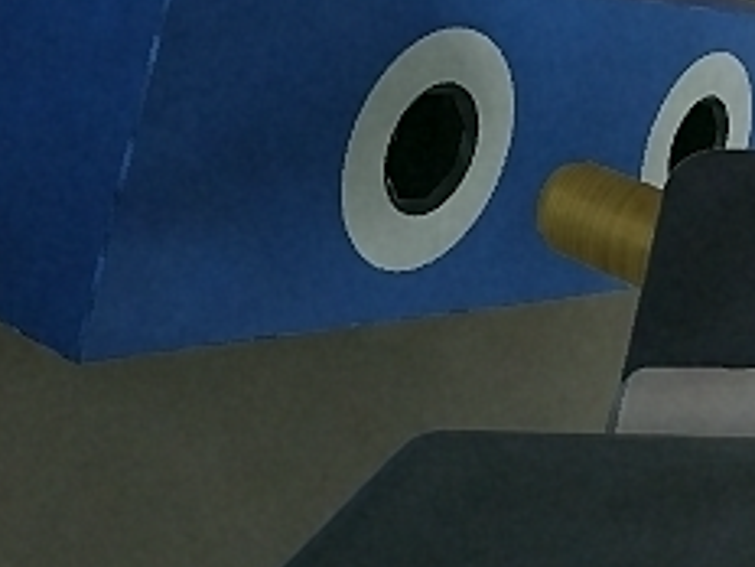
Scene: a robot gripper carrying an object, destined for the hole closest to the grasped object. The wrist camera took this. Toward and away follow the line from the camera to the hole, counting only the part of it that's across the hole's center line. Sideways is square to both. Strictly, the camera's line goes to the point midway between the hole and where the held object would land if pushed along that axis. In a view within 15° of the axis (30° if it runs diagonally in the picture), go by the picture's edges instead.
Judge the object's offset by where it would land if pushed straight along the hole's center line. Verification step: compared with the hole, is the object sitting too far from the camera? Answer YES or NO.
YES
